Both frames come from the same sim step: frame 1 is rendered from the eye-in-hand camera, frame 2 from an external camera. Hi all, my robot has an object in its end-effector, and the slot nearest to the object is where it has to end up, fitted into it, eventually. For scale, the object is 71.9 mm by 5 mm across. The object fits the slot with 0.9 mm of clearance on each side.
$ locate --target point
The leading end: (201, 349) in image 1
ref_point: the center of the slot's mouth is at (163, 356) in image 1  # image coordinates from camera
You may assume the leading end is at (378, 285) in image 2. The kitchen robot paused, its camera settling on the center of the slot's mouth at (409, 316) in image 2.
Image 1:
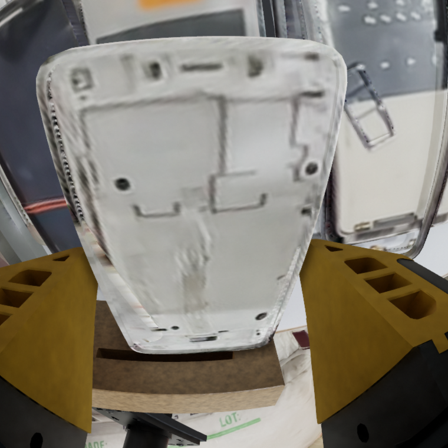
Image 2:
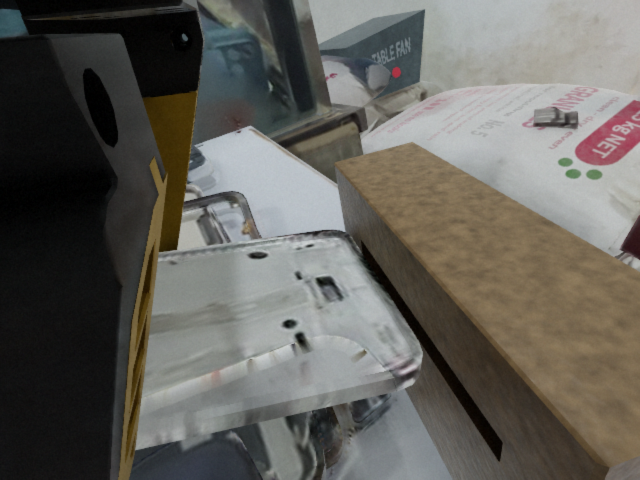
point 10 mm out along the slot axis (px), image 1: (161, 347)
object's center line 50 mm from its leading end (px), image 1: (199, 302)
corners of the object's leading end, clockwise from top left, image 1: (141, 345), (260, 339), (261, 347), (140, 353)
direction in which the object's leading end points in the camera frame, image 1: [0.03, 0.86, 0.51]
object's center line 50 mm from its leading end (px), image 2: (212, 313)
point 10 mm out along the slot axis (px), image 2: (372, 328)
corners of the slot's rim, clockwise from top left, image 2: (360, 238), (502, 442), (499, 463), (362, 254)
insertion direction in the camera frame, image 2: [0.95, -0.28, 0.12]
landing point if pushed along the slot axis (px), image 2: (381, 284)
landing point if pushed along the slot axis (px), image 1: (201, 350)
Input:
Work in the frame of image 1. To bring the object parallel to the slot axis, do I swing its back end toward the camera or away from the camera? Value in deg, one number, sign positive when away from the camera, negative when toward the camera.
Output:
9
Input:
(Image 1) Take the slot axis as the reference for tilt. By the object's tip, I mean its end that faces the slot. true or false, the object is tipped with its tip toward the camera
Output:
false
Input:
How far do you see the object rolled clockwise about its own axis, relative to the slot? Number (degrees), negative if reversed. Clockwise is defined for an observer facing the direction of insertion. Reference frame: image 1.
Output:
-1
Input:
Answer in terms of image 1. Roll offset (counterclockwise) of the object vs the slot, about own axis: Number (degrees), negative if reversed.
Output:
1
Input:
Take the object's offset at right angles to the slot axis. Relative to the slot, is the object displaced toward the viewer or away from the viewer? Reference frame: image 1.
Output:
Away from the viewer
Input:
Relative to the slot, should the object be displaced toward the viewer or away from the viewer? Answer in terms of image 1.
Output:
Toward the viewer
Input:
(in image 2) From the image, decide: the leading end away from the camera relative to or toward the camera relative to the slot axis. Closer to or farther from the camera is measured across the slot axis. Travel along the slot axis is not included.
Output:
away
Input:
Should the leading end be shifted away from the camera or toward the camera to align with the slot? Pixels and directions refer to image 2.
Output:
toward
